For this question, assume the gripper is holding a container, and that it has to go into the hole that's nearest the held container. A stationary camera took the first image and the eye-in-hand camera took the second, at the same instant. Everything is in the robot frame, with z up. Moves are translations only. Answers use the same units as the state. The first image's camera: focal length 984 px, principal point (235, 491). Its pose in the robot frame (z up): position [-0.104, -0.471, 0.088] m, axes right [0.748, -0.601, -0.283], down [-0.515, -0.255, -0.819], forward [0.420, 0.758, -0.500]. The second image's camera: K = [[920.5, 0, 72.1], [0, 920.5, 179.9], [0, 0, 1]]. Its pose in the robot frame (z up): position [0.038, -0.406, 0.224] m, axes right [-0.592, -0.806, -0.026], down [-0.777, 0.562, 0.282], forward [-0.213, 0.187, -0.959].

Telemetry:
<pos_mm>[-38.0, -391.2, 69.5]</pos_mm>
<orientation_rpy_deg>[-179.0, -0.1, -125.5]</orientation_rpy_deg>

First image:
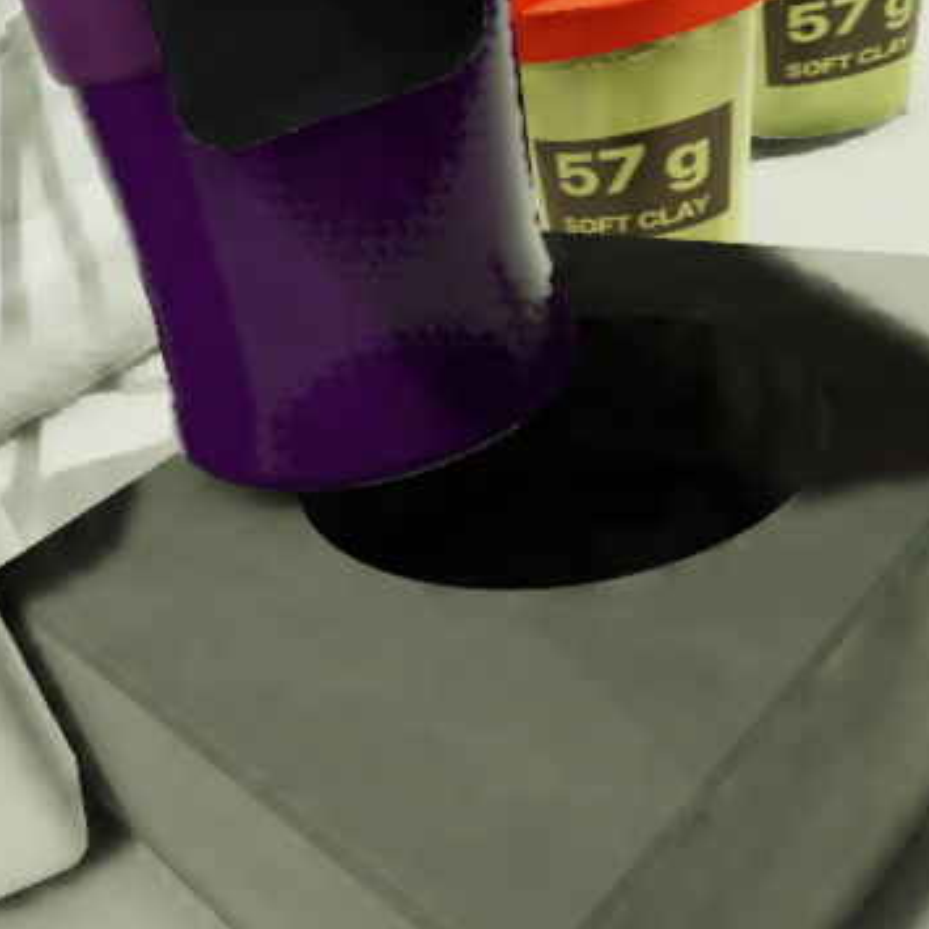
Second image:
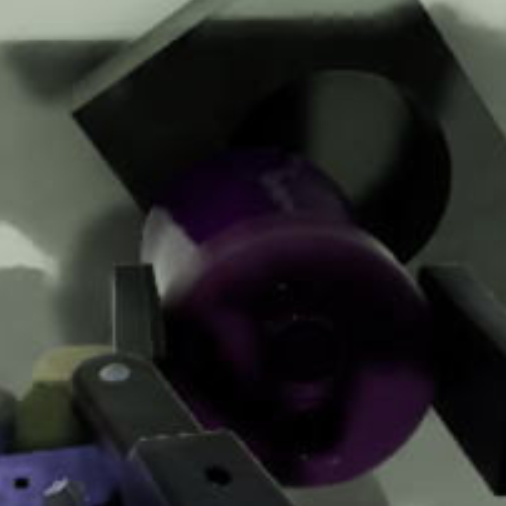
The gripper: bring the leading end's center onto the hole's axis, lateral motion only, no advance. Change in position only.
[1.1, -22.5, 0.0]
